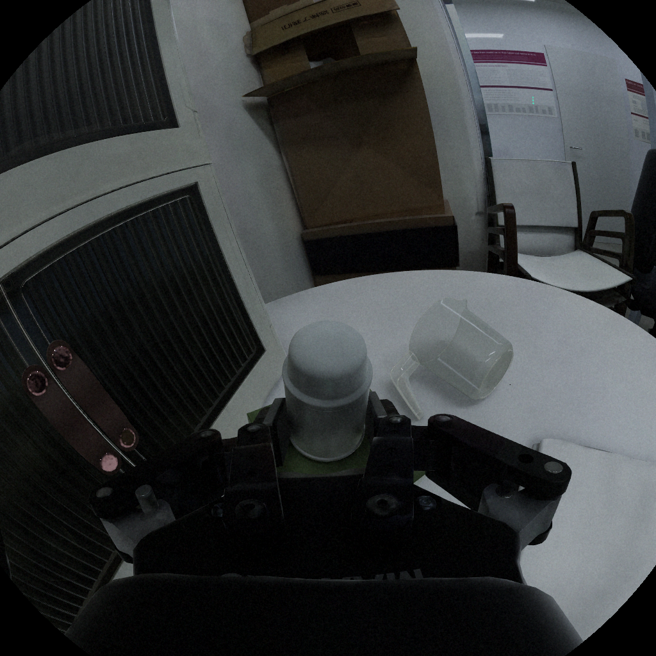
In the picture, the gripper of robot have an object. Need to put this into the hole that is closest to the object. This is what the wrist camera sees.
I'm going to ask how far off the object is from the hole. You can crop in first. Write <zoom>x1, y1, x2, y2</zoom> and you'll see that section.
<zoom>200, 290, 410, 500</zoom>
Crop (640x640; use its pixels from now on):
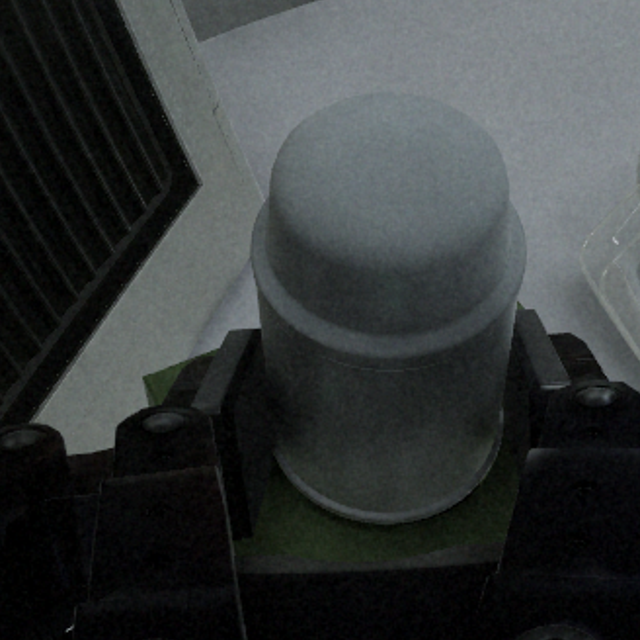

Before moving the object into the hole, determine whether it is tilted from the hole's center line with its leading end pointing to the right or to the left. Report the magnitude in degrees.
3° right

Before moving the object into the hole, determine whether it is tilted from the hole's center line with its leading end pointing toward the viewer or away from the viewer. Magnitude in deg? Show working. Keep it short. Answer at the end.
If it were straight, the object would be seen about 32° from end-on
It's seen about 26° from end-on
Its tail end leans 32 - 26 = 6° toward the viewer, so its leading end points away from the viewer
Final answer: 6° away

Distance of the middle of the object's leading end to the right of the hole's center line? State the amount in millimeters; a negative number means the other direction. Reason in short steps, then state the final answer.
Leading end at (385,417), hole at (384,421)
Gap along the axis ≈ 5.0 mm
Pushed straight in, it lands at (382,430)
Its miss has a component of 0.5 px to the left
Scale that way ≈ 5.22 px/mm
Offset = 0.5 / 5.22 = 0.1 mm
Final answer: -0.1

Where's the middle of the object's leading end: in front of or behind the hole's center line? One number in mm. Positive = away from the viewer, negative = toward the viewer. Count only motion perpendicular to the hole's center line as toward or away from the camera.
-2.2

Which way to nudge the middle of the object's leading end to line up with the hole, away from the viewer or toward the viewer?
away

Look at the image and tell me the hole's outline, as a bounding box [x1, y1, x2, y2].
[268, 331, 498, 525]

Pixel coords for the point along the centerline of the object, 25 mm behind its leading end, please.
(388,349)

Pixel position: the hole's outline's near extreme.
(367,523)

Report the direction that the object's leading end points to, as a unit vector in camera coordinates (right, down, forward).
[-0.03, 0.73, 0.69]

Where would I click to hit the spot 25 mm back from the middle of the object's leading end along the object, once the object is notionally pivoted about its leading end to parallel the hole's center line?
(397,338)
